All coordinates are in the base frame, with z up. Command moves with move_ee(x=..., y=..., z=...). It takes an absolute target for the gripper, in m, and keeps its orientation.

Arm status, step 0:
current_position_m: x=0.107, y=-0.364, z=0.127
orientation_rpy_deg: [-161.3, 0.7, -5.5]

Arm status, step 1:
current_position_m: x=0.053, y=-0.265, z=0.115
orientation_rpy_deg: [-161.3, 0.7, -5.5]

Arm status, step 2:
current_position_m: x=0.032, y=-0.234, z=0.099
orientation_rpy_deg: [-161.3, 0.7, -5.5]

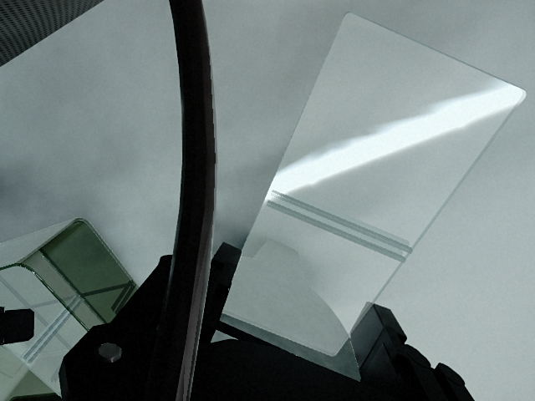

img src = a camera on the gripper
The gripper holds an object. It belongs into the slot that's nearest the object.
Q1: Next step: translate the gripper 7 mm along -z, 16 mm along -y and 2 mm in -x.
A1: move_ee(x=0.030, y=-0.250, z=0.092)
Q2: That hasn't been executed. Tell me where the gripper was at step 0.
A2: x=0.107, y=-0.364, z=0.127
